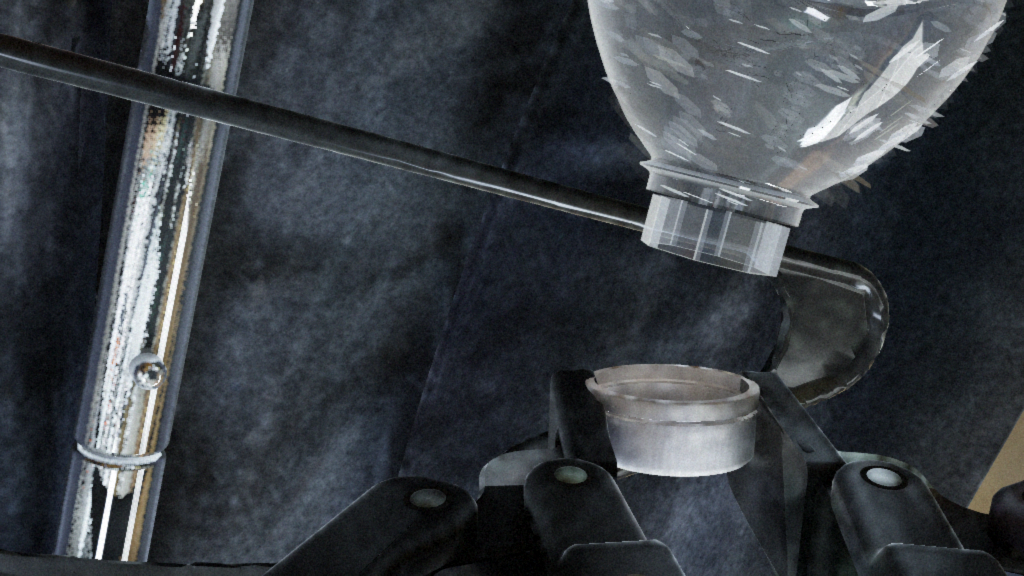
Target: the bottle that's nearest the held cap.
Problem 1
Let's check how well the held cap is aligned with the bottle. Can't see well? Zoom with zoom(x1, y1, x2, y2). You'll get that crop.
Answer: zoom(520, 190, 810, 480)
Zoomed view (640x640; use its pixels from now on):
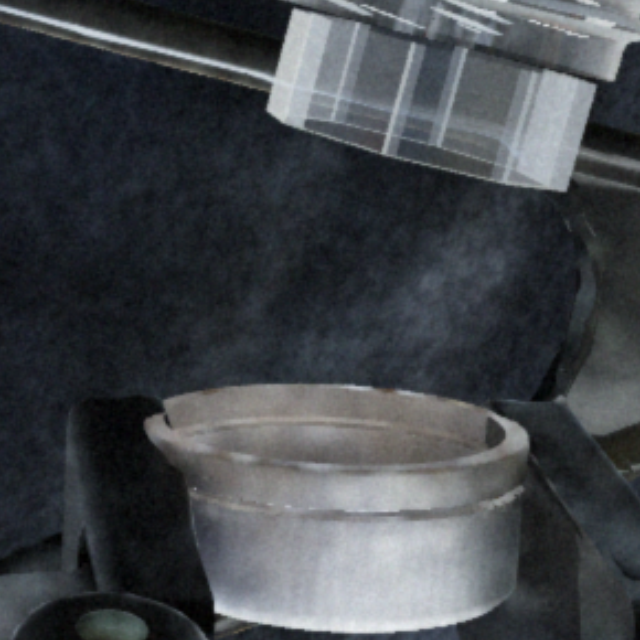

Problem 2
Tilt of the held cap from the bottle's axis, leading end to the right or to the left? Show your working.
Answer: Leading end at x=332, y=423
10 mm back along its center line: x=328, y=553
If it were straight, that would be at x=298, y=548
The difference has a component of 30.3 px to the right
At about 13.53 px/mm, that's 30.3 / 13.53 = 2.2 mm
Its tail end leans asin(2.2 / 10) = 13° that way, so its leading end points to the left
Answer: left

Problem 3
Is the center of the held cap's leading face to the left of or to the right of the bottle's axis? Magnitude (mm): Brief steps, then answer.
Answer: Leading end at x=332, y=423, bottle at x=413, y=150
Gap along the axis ≈ 20.8 mm
Pushed straight on, it lands at x=407, y=153
Its miss has a component of 4.6 px to the left
Scale that way ≈ 13.7 px/mm
Offset = 4.6 / 13.7 = 0.3 mm
Answer: 0.3 mm left
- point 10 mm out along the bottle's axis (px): x=378, y=276
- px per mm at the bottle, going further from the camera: 1.0
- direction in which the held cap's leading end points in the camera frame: [0.01, -0.99, -0.13]
